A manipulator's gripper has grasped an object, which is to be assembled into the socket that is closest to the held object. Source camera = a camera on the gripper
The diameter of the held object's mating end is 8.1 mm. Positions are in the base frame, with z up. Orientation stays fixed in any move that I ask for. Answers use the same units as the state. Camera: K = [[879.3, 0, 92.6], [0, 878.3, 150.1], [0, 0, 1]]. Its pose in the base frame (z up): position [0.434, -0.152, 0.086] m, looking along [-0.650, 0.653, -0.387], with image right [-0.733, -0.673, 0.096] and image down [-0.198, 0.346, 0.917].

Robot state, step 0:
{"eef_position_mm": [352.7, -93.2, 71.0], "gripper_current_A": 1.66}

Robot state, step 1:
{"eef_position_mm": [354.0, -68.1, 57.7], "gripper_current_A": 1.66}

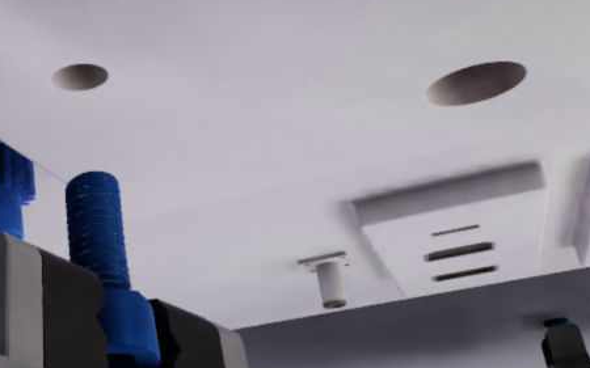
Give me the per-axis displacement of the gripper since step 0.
[1.3, 25.1, -13.3]
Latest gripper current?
1.66 A
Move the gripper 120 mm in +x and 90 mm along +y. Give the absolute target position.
[474.0, 21.9, 57.7]
